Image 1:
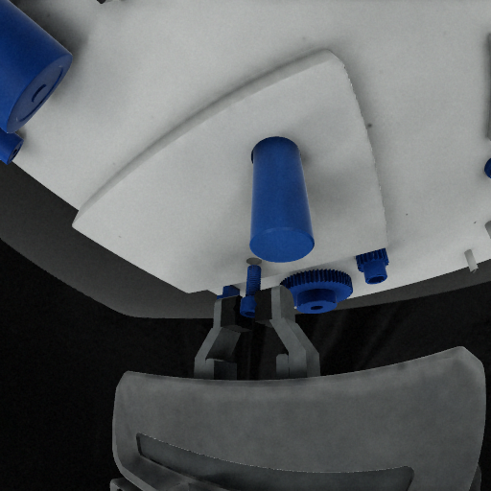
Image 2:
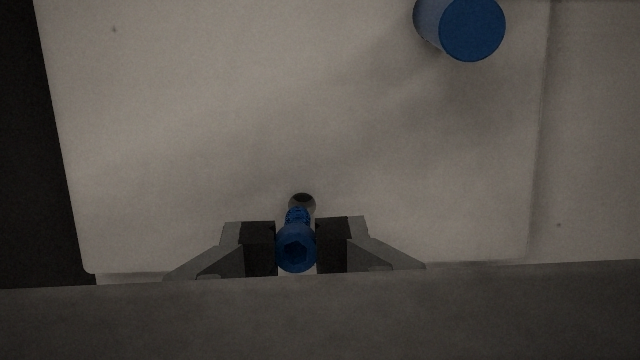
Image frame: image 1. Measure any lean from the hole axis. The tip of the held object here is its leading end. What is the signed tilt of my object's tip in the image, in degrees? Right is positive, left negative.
2°

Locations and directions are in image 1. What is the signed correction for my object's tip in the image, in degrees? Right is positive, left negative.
-2°

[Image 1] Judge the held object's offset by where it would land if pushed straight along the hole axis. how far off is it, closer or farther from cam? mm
farther, 3.4 mm

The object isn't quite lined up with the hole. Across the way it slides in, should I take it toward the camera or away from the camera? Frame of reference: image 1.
toward

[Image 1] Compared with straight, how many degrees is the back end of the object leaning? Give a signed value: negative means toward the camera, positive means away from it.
-3°

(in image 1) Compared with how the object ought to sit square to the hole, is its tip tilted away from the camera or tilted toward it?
Away from the camera

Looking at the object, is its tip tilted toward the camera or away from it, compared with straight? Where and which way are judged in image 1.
away
